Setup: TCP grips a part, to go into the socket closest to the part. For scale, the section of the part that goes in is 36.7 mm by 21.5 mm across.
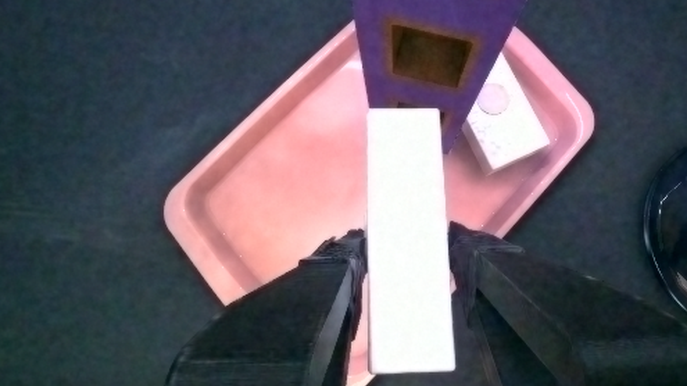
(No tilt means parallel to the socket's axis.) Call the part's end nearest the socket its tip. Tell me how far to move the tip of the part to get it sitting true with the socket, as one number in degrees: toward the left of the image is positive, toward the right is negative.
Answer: -15°

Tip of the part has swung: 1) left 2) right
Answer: 1

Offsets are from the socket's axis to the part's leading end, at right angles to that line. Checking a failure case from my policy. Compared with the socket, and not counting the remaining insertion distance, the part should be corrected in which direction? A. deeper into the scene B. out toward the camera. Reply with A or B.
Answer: B

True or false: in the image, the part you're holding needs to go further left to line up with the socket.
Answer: False

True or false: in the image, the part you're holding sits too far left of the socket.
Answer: True

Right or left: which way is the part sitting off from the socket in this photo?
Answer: left

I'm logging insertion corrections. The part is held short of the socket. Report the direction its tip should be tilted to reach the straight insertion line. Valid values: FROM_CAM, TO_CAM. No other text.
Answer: TO_CAM

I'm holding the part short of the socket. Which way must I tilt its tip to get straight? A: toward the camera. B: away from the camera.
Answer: A

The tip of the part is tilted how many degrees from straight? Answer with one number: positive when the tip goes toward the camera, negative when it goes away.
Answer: -9°
